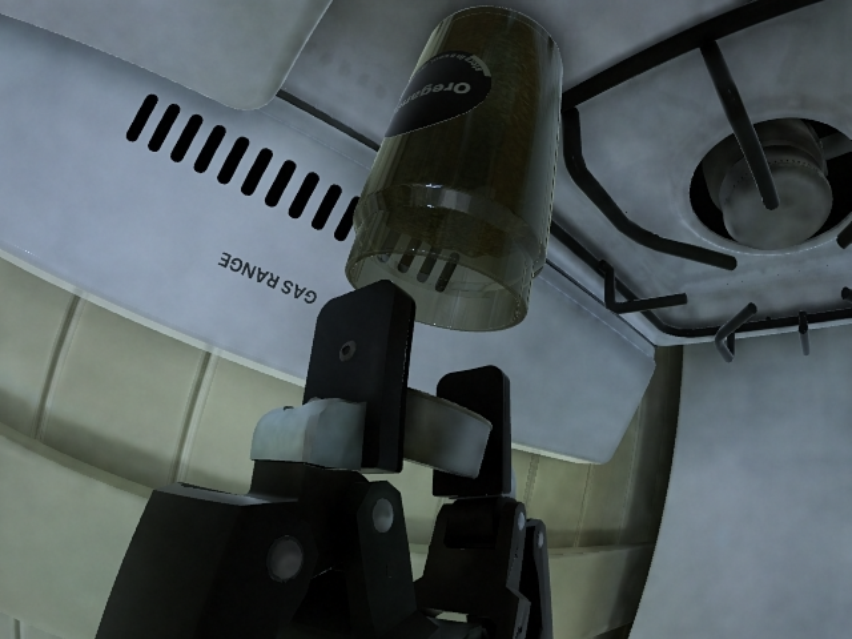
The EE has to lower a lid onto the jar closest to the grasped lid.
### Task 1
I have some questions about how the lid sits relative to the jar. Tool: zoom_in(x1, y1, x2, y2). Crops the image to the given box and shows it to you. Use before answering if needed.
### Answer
zoom_in(210, 150, 620, 560)
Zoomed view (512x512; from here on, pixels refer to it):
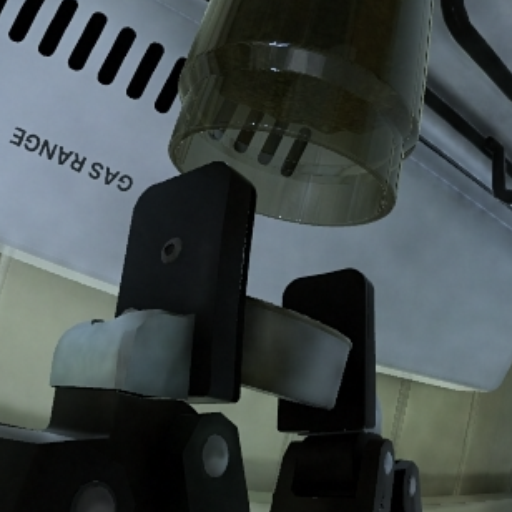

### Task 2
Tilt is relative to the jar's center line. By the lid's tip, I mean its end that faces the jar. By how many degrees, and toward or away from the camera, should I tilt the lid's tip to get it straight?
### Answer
3 degrees, toward the camera.

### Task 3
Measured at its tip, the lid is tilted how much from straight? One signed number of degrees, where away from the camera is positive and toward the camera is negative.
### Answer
+3°

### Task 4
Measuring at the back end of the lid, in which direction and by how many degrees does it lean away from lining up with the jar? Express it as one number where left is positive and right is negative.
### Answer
+3°

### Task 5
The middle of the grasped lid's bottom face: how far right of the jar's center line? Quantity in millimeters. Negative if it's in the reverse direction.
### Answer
-0.6

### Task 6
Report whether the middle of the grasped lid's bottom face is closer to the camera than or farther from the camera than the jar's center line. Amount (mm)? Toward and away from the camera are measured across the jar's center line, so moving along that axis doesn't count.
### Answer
Farther, 20.5 mm

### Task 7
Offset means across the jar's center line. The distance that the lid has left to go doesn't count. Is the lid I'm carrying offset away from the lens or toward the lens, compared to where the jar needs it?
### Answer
It's offset away from the lens.
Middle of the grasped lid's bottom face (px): (242, 315)
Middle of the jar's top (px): (279, 184)
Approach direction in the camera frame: [0.24, -0.92, 0.31]
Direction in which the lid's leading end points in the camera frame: [0.28, -0.89, 0.35]
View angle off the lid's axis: 82°
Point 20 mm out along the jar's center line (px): (250, 297)
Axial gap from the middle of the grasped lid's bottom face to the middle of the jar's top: 21.1 mm
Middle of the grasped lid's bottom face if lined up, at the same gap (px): (248, 303)
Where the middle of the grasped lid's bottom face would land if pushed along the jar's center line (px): (267, 217)
